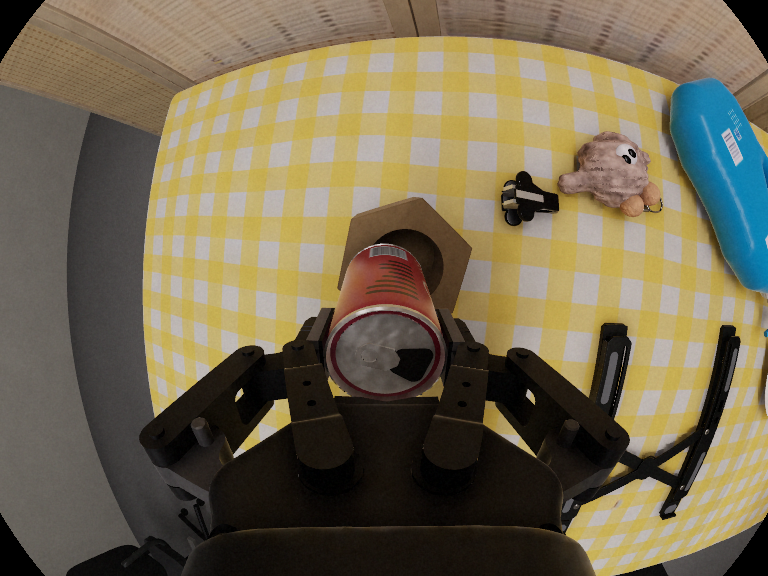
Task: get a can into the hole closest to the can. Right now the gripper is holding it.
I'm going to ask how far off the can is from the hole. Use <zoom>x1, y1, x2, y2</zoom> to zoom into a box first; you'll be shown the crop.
<zoom>290, 190, 490, 390</zoom>
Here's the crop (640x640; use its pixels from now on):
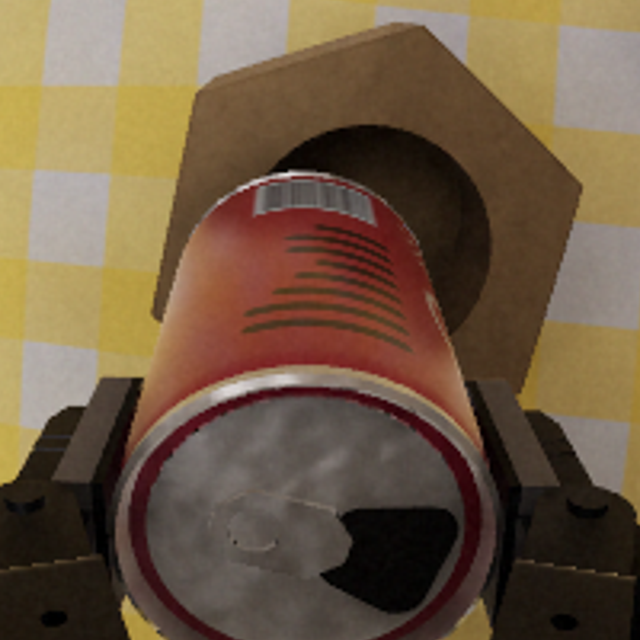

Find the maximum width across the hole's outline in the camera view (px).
251 px

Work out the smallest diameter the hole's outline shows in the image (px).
242 px

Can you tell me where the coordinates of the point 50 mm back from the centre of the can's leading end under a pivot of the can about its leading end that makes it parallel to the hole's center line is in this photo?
(306, 378)

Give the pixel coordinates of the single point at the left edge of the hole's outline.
(240, 251)

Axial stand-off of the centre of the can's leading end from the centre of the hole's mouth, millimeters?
Hard to tell when looking along the axis: probably 0 to 19 mm. A look from the side would settle it.

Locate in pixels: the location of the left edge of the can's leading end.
(179, 288)

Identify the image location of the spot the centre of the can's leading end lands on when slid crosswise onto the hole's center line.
(369, 258)

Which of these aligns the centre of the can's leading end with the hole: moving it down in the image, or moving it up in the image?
up

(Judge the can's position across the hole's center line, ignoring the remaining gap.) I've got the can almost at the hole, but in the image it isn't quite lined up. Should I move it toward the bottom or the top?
top

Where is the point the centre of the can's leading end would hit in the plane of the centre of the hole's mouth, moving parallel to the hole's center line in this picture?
(301, 280)

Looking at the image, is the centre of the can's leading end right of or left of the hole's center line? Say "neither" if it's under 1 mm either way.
left

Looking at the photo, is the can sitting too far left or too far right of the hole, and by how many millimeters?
Too far left, 13.7 mm

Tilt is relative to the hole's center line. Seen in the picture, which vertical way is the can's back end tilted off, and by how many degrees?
Down, 7°

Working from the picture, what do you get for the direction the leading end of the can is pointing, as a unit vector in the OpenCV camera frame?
[0.00, -0.41, 0.91]

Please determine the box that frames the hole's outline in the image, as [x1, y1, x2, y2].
[240, 124, 491, 369]

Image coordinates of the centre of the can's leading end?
(301, 288)

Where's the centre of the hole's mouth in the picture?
(367, 250)
